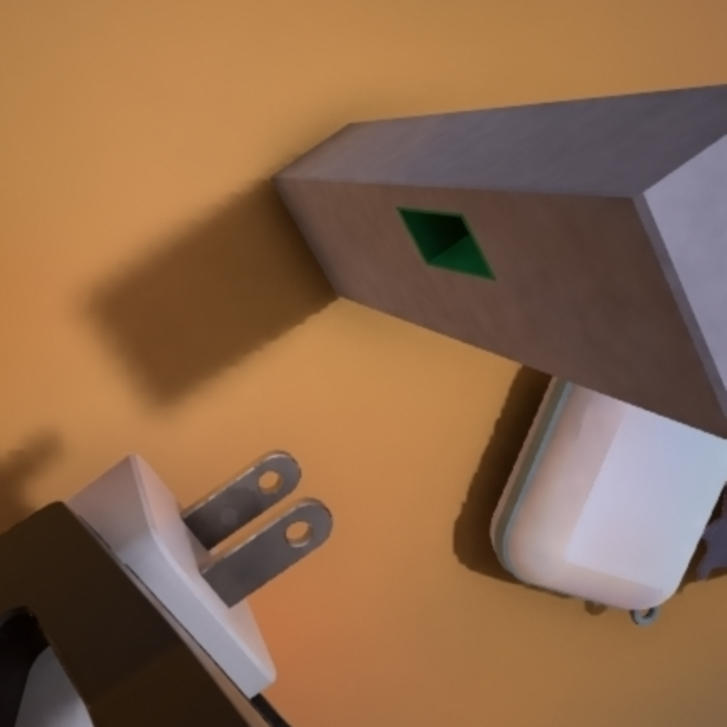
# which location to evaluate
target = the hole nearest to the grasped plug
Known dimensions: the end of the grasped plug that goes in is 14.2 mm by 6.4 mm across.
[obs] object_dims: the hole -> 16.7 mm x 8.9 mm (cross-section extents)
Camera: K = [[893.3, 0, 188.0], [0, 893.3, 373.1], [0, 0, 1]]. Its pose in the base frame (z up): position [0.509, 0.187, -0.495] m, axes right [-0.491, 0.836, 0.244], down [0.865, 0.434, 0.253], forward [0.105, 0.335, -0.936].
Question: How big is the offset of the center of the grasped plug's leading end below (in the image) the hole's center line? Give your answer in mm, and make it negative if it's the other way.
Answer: 15.5
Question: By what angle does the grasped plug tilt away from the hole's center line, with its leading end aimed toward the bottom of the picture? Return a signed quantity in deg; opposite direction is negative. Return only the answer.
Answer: 0
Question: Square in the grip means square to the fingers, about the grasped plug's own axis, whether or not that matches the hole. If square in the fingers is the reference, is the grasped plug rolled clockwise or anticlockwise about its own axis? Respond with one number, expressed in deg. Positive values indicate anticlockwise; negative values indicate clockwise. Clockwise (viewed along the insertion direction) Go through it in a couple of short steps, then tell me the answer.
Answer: Across its leading end, its midline runs from (300, 468) to (322, 498)
Square in the fingers, that would run from (302, 470) to (320, 495)
So it's rolled about 12° anticlockwise
Answer: 12
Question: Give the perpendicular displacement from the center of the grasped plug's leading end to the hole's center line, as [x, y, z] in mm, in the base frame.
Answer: [-5.1, -9.7, -12.8]
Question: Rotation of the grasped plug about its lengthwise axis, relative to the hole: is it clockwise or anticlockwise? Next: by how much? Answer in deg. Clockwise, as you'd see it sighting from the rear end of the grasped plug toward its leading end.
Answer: clockwise, 5°
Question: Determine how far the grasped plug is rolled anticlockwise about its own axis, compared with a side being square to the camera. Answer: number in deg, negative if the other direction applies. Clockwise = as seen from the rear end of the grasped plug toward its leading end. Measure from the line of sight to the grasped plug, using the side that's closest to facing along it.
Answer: -33
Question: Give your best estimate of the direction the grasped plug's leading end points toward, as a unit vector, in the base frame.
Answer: [-0.91, 0.41, 0.11]
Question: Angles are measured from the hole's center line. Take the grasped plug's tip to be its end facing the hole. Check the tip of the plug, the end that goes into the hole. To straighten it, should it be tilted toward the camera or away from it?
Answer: Away from it
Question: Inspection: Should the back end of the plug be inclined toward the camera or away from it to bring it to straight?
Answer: The back end should be inclined 7° toward the camera.
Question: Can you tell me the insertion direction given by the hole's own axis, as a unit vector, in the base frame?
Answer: [-0.89, 0.46, 0.00]
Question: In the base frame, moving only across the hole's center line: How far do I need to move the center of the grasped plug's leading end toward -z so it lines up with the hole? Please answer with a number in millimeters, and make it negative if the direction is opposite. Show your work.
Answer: Move toward the bottom of the picture ≈ -15.5 mm, along [0.42, 0.79, 0.44]
Move away from the viewer ≈ 6.6 mm, along [0.21, 0.39, -0.90]
z: -15.5 × 0.44 + 6.6 × -0.9 = -12.8 mm
Answer: 12.8
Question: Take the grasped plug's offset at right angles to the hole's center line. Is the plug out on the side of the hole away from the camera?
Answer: No
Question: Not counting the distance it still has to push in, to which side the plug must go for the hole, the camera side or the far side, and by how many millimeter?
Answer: To the far side, 6.6 mm.
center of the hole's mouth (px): (443, 241)
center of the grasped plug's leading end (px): (311, 483)
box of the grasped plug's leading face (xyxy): [284, 443, 341, 527]
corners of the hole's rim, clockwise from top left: (399, 209), (461, 216), (491, 277), (427, 262)
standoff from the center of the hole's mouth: 33.6 mm
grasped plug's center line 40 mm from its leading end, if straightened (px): (36, 676)
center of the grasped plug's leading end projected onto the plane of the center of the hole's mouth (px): (532, 328)
